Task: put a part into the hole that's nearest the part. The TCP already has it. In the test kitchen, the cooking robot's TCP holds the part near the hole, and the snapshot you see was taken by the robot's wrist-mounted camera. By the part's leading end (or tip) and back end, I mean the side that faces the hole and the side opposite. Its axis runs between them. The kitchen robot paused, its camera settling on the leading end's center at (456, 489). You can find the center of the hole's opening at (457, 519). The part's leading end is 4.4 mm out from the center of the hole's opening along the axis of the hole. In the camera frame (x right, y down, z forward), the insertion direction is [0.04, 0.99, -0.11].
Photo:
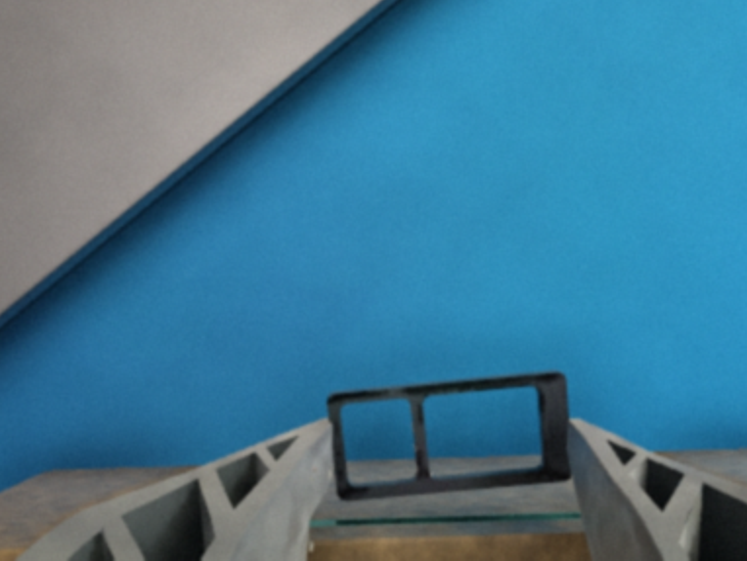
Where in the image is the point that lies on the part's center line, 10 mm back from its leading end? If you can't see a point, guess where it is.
(452, 413)
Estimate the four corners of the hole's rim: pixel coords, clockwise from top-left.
(336, 520), (579, 512), (582, 518), (333, 525)
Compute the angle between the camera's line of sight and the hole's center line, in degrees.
75.7
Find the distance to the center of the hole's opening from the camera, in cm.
12.5 cm
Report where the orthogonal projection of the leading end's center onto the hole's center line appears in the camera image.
(455, 484)
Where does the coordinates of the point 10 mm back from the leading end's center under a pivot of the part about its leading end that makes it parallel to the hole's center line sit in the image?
(453, 410)
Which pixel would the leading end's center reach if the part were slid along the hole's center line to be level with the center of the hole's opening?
(457, 524)
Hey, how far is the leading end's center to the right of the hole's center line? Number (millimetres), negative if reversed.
0
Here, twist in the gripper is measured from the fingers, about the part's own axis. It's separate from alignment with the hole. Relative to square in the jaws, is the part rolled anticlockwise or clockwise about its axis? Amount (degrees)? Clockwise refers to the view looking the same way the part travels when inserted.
9.3° anticlockwise
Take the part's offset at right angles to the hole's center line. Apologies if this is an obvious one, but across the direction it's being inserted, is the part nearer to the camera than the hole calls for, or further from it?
nearer
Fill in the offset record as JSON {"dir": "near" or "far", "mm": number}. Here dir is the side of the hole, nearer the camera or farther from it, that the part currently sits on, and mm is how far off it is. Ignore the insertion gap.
{"dir": "near", "mm": 3}
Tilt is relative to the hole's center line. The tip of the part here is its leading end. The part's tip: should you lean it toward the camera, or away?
toward
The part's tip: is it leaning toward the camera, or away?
away
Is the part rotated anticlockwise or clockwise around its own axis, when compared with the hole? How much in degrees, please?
7.9° anticlockwise
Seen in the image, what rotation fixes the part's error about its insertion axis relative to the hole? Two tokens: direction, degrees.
clockwise 7.9
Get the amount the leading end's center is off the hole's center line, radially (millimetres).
3
